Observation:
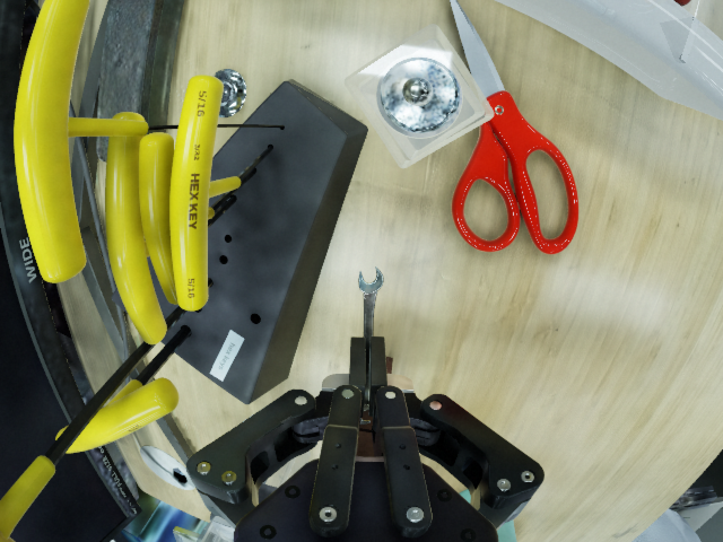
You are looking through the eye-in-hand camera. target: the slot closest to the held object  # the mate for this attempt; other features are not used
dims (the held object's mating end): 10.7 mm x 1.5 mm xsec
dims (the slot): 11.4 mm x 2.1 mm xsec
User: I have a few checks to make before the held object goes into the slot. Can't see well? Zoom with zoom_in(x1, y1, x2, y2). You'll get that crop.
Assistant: zoom_in(290, 360, 410, 480)
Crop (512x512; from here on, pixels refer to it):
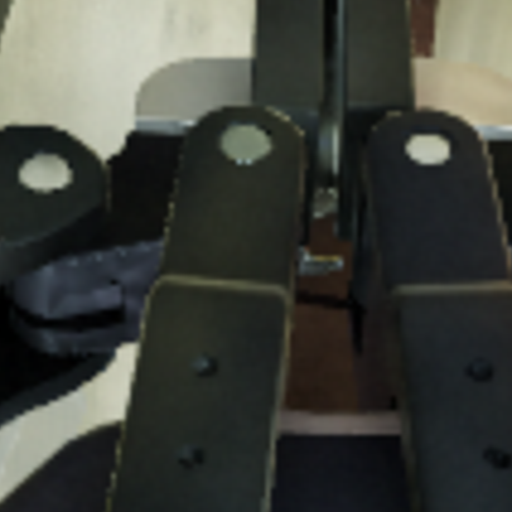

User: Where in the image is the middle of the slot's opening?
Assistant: (332, 302)

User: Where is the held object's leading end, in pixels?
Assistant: (310, 274)

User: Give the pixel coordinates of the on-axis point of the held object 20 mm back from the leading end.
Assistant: (318, 145)

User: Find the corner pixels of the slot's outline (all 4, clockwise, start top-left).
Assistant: (290, 289), (376, 303), (373, 314), (287, 300)

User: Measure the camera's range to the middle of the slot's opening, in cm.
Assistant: 21.3 cm

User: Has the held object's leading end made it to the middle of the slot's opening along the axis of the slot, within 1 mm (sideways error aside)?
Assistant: yes

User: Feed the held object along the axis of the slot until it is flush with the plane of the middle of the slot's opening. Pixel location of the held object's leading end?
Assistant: (310, 278)

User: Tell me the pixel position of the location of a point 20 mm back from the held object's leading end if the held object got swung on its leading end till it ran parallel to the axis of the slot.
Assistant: (317, 168)

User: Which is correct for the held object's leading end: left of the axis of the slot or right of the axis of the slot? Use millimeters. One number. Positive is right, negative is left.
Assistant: -3

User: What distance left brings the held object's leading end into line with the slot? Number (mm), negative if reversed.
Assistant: -3

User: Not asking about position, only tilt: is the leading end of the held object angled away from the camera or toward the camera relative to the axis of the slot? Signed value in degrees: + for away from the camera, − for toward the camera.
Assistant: -14

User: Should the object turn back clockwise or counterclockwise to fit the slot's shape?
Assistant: clockwise

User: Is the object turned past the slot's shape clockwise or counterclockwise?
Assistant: counterclockwise

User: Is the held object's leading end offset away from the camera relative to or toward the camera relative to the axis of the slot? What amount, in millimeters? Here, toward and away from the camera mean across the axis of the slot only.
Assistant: 4 mm away

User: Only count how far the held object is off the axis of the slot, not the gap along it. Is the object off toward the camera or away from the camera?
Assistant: away from the camera
